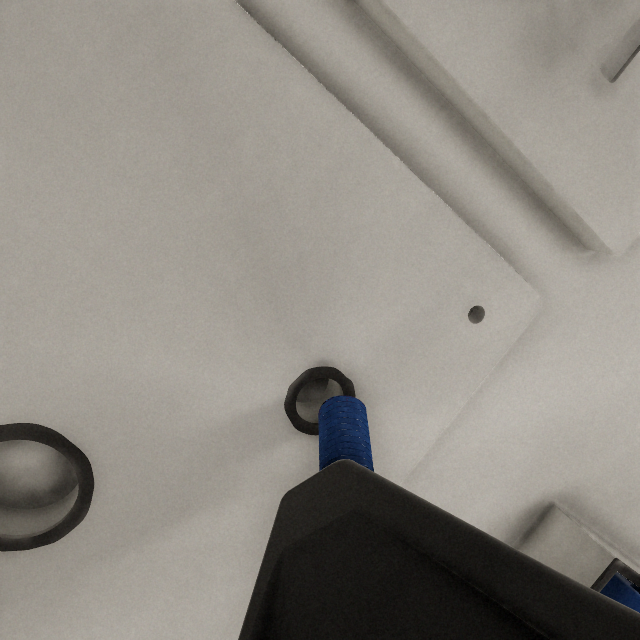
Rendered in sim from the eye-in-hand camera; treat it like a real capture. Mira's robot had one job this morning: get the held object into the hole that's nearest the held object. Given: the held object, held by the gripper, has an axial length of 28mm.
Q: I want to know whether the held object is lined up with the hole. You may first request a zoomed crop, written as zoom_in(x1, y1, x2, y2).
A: zoom_in(300, 350, 430, 480)
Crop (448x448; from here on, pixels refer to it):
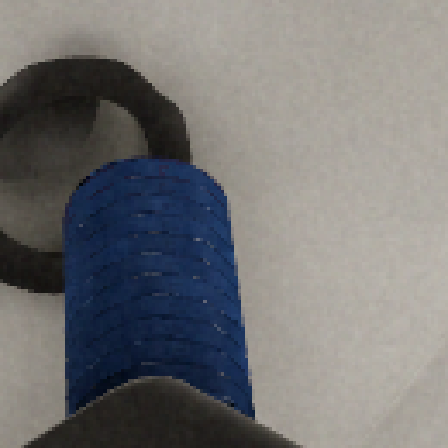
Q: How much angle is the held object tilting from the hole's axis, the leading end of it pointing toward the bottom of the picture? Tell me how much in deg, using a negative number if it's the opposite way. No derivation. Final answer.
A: -16
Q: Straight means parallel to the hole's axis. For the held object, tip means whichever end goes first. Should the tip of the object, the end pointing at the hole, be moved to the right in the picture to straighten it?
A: No
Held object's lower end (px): (145, 212)
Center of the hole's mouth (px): (71, 178)
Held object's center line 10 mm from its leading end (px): (156, 361)
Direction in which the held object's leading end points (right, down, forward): [-0.01, -0.52, 0.85]
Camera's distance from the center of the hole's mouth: 10.0 cm
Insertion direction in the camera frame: [-0.27, -0.26, 0.93]
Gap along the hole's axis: 3.7 mm
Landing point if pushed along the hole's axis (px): (123, 182)
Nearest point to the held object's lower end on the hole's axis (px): (92, 209)
